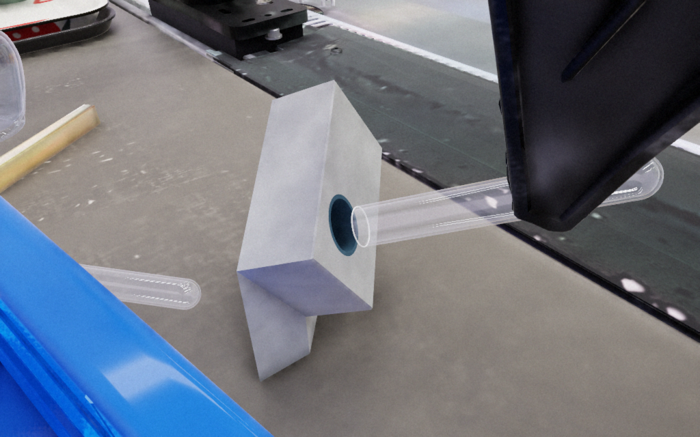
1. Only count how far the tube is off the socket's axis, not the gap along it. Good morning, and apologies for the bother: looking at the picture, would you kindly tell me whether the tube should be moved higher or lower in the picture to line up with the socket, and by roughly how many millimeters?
Higher, by 1 mm

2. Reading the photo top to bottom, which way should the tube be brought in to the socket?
Toward the top

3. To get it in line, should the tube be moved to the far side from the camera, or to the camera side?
To the camera side, 5 mm.

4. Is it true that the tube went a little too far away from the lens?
Yes
